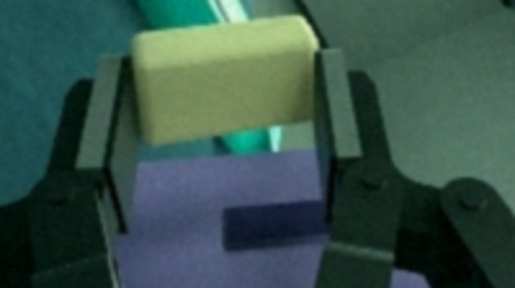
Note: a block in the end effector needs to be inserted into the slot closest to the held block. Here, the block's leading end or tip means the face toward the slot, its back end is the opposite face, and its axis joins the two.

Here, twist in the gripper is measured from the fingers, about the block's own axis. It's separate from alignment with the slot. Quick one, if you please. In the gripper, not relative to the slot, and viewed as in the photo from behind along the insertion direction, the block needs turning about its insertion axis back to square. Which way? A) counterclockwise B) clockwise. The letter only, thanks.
B
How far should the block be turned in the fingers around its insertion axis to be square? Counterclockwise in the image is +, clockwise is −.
-11°
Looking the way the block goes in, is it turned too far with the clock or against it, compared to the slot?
Against it
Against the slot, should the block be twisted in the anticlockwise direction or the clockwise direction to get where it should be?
clockwise
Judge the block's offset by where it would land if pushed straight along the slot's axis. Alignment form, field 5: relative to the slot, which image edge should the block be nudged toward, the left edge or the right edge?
Right edge
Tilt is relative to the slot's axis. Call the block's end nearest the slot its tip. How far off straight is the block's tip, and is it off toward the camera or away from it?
2°, toward the camera
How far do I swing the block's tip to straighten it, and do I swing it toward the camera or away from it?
2°, away from the camera
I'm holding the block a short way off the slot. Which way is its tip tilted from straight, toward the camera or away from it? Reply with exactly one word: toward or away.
toward
